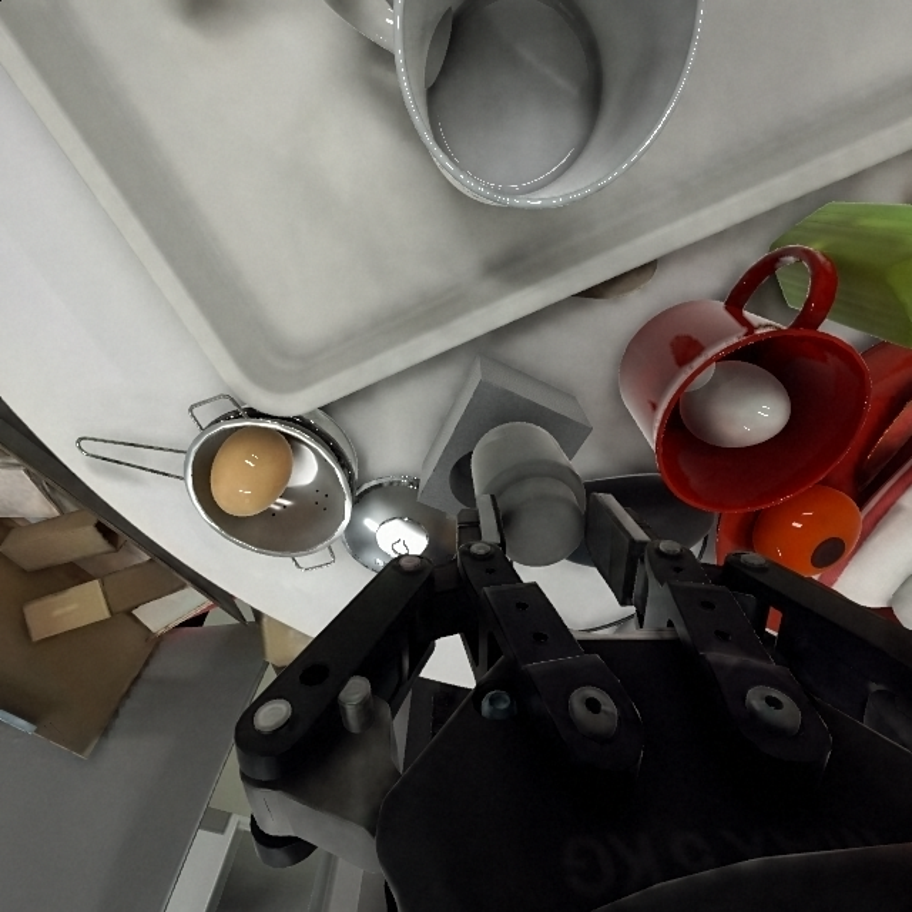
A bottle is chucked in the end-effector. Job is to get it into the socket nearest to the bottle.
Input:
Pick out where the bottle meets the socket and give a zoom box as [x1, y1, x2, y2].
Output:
[330, 290, 690, 650]
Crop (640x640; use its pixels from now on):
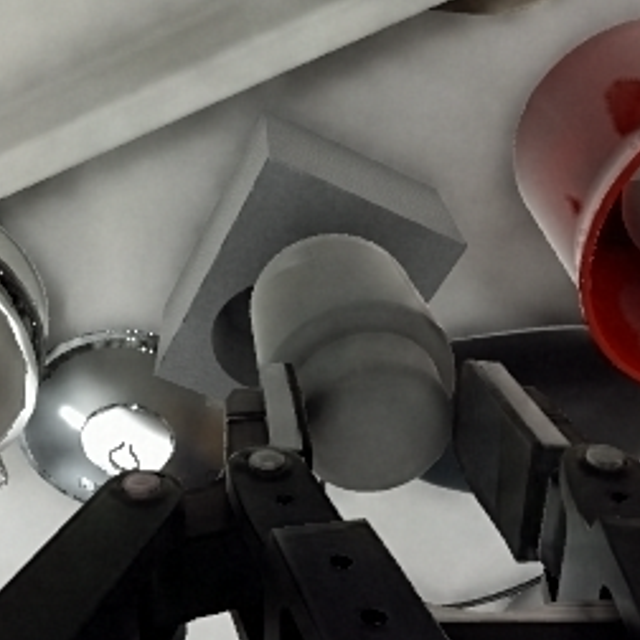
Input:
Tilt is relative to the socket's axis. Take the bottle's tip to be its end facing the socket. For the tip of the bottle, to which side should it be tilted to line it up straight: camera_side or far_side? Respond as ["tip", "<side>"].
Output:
["tip", "camera_side"]
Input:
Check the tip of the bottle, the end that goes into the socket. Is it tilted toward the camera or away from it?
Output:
Away from it
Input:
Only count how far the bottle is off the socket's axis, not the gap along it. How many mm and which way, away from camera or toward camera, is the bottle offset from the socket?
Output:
22.8 mm toward the camera.
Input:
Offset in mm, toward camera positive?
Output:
22.8 mm
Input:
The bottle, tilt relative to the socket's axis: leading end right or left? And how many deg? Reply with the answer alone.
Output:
3° left
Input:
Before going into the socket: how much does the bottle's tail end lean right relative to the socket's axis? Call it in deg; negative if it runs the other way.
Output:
3
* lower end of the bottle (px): [329, 303]
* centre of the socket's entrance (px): [282, 338]
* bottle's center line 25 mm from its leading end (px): [342, 337]
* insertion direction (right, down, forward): [0.02, -0.50, 0.87]
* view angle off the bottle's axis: 21°
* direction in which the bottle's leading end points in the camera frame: [-0.01, -0.33, 0.94]
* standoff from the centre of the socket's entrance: 20.8 mm
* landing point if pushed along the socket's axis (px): [322, 268]
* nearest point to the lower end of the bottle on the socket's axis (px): [286, 376]
